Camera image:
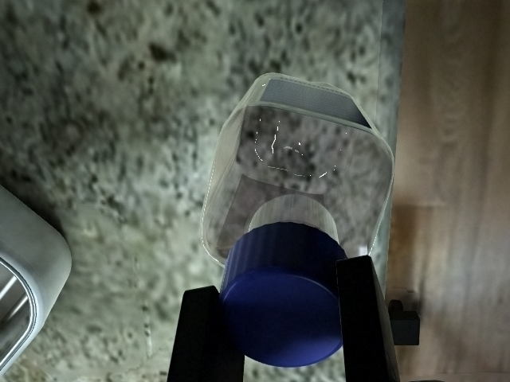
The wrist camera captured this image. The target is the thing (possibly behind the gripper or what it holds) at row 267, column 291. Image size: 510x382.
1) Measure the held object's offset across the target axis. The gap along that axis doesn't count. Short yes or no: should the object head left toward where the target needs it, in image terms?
No

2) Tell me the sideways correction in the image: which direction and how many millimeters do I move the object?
Right, 0.8 mm

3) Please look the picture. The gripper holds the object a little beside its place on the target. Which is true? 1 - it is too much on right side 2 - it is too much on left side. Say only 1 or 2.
2

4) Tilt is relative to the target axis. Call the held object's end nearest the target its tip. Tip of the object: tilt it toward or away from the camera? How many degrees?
Away, 12°

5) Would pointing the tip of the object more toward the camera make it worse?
Yes

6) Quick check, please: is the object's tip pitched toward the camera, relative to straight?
Yes
